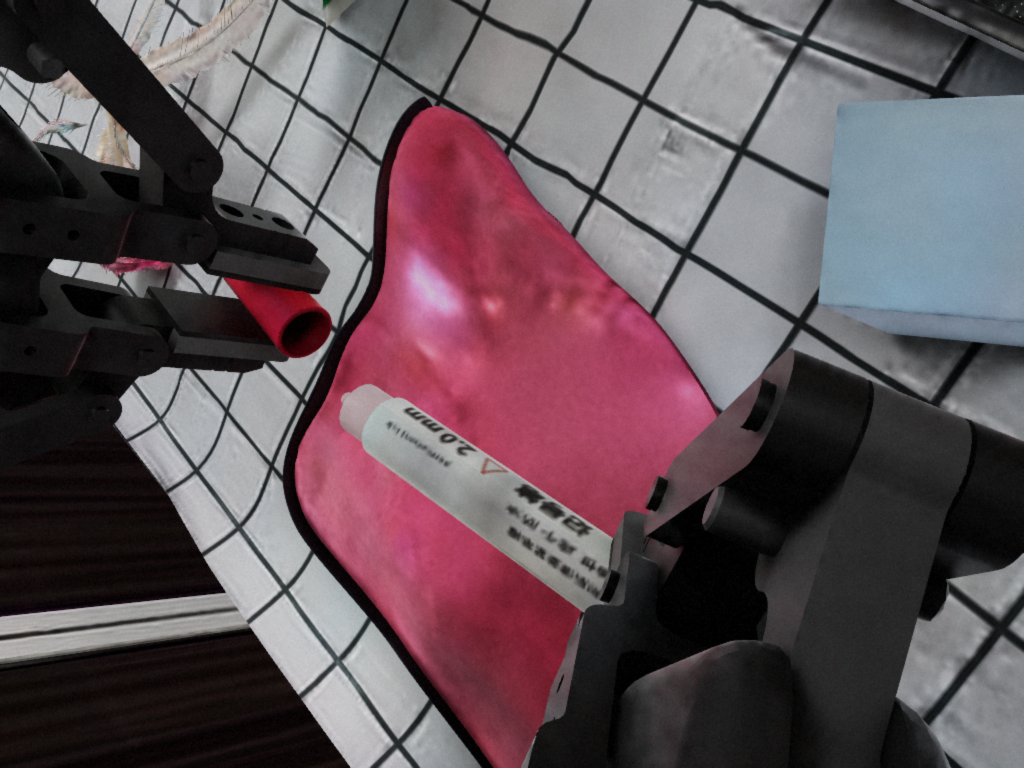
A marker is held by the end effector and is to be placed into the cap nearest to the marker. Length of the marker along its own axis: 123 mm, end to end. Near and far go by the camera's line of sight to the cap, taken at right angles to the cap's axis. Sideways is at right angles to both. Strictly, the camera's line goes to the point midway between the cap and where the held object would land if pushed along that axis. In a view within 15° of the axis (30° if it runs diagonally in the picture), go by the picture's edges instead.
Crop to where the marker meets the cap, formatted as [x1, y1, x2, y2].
[160, 230, 510, 580]
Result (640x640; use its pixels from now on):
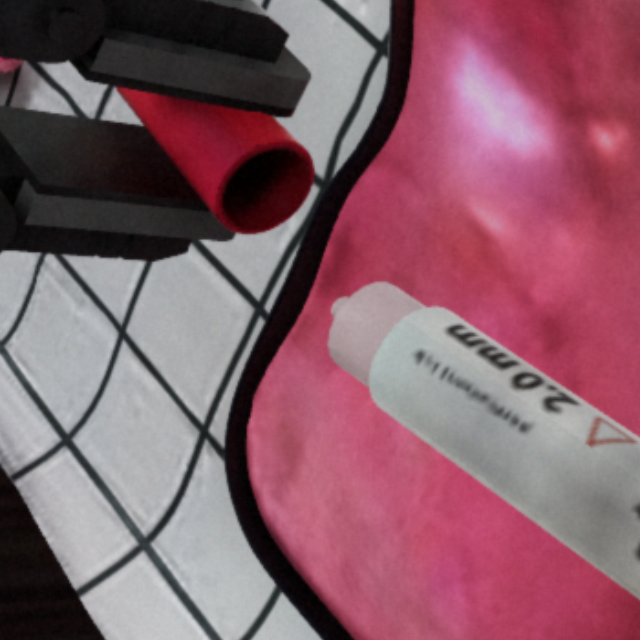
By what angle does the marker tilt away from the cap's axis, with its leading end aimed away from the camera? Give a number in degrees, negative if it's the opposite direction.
1
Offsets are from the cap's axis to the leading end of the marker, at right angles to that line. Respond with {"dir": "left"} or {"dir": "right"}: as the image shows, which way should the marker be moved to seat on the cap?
{"dir": "right"}
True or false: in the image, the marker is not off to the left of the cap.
False
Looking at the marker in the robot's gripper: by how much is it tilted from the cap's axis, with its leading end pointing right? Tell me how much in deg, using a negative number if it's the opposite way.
-10
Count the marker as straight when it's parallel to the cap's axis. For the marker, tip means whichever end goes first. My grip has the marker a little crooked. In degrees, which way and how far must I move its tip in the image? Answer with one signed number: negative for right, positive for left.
-10°
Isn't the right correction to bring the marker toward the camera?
No
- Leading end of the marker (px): (336, 304)
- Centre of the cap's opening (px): (266, 189)
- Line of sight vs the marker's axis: 50°
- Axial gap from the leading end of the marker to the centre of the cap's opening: 33 mm
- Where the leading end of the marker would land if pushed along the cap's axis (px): (219, 171)
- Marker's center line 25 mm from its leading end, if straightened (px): (440, 421)
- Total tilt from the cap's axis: 10°
